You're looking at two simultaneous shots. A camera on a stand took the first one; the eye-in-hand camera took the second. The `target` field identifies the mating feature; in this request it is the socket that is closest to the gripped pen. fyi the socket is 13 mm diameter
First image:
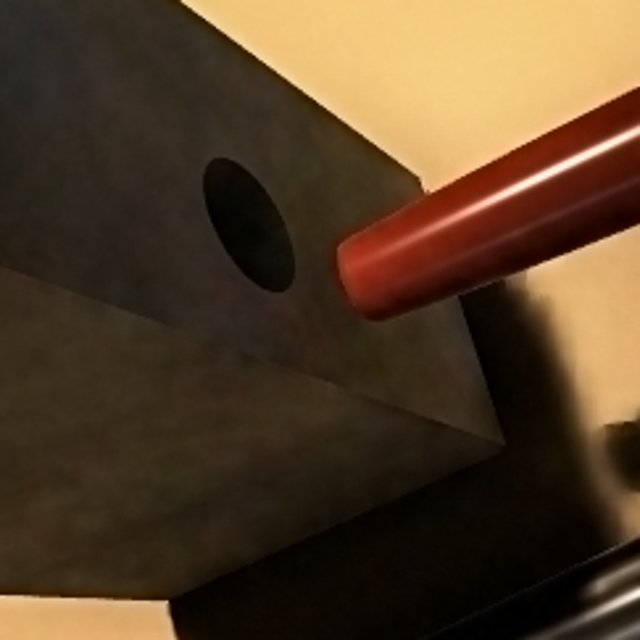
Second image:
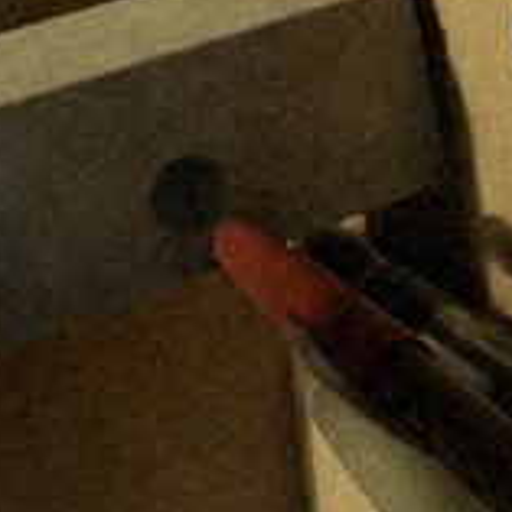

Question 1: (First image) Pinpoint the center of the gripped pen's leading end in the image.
[357, 284]
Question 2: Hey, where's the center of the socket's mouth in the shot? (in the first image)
[251, 224]
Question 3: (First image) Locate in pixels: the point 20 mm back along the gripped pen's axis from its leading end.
[569, 188]
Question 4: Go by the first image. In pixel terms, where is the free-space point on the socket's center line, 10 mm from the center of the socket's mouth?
[347, 172]
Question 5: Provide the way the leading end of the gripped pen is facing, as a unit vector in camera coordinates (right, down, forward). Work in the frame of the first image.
[-0.88, 0.42, 0.21]
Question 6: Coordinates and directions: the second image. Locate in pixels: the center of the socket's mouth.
[188, 196]
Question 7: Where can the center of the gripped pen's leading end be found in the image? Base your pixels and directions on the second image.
[235, 241]
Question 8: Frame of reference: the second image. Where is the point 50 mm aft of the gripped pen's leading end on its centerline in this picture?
[381, 363]
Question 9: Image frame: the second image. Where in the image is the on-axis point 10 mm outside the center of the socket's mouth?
[206, 214]
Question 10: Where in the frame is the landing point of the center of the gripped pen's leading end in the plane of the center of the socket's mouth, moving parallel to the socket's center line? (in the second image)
[223, 229]
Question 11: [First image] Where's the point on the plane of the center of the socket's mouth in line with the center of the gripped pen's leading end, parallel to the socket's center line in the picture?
[298, 314]
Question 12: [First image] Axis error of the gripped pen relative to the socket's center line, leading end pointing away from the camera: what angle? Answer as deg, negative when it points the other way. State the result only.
-2
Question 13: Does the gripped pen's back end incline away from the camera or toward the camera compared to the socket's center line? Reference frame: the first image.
Away
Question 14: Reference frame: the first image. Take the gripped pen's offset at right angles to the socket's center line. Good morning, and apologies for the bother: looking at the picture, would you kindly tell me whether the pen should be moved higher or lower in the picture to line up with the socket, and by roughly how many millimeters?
Higher, by 8.8 mm
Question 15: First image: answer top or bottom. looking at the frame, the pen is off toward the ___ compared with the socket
bottom
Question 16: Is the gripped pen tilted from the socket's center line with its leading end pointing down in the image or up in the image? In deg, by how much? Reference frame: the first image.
Up, 2 degrees
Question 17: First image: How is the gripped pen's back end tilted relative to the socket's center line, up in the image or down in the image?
Down
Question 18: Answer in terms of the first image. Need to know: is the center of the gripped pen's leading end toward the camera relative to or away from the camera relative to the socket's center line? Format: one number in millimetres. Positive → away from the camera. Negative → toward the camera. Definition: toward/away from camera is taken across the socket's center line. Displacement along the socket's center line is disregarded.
0.3
